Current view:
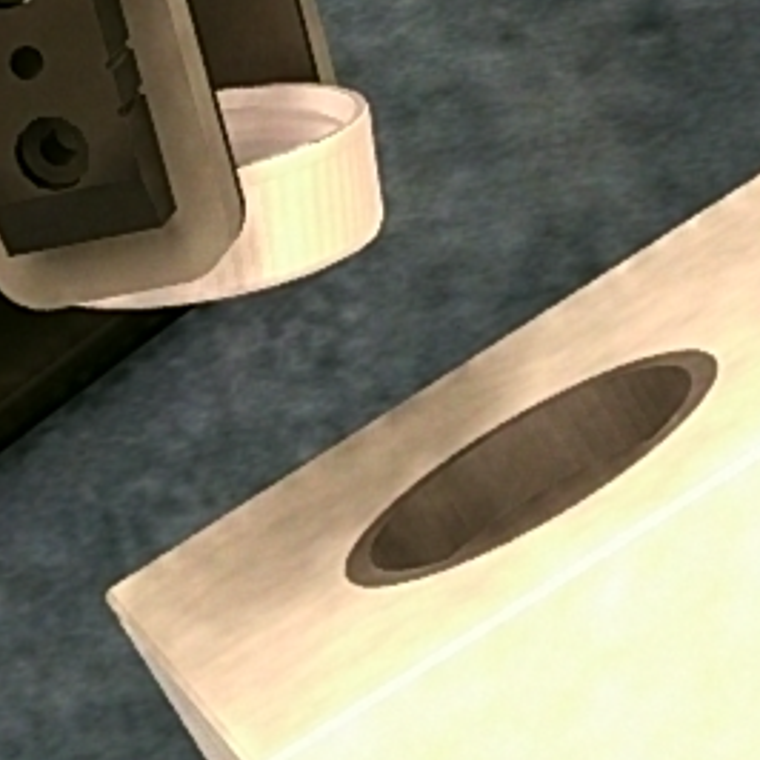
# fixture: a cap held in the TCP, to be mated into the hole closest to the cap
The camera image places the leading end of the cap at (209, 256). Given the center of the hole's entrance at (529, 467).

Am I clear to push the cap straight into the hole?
No. Tilt the cap's rear end 20° left and 5° to the far side, pivoting on its leading end. Shift the cap 14.6 mm right and 6.9 mm to the near side. Then push it straight in.
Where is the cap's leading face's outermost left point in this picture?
(35, 292)
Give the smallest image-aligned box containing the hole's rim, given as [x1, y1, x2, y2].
[370, 365, 692, 570]
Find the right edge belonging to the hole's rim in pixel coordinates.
(688, 371)
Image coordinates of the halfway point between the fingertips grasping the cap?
(162, 152)
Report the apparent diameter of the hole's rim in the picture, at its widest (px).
370 px
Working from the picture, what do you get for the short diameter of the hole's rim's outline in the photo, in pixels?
94 px
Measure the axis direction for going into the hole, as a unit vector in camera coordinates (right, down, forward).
[0.53, 0.83, 0.19]
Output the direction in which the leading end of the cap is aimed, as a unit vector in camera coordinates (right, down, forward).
[0.19, 0.94, 0.29]
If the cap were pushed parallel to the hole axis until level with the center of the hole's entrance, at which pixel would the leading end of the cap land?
(379, 534)
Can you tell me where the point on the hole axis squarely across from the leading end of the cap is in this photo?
(357, 183)
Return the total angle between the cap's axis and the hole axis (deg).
21°
